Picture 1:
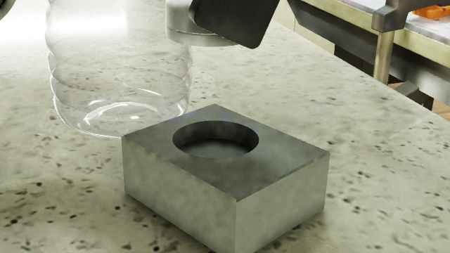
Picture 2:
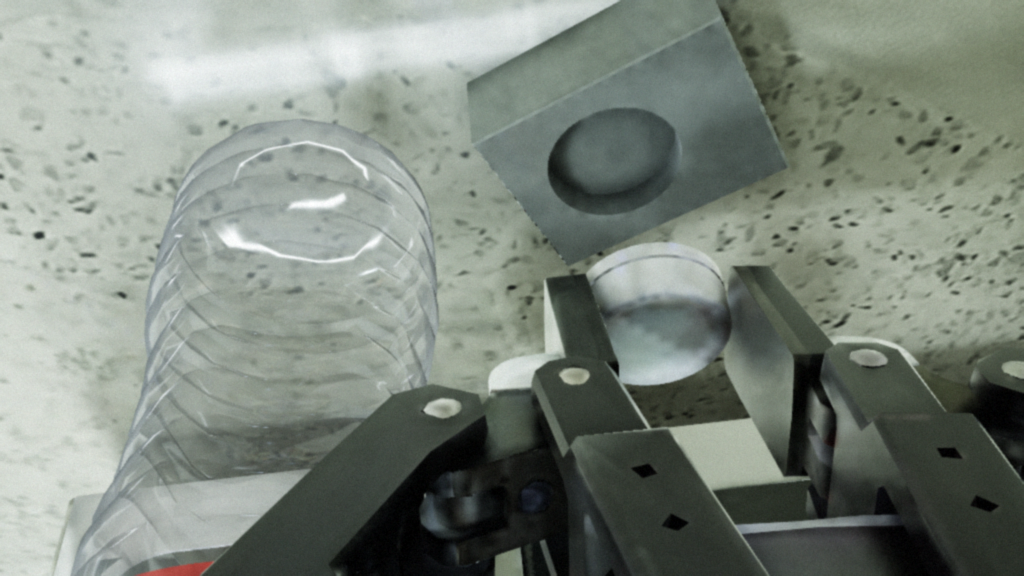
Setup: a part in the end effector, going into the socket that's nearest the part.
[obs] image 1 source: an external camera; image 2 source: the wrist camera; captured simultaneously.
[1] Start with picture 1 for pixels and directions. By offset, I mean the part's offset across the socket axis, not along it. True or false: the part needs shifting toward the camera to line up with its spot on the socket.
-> False
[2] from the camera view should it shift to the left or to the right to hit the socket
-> to the right
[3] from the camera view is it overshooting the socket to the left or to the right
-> to the left
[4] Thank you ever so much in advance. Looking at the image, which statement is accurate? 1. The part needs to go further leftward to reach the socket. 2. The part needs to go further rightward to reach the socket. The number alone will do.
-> 2
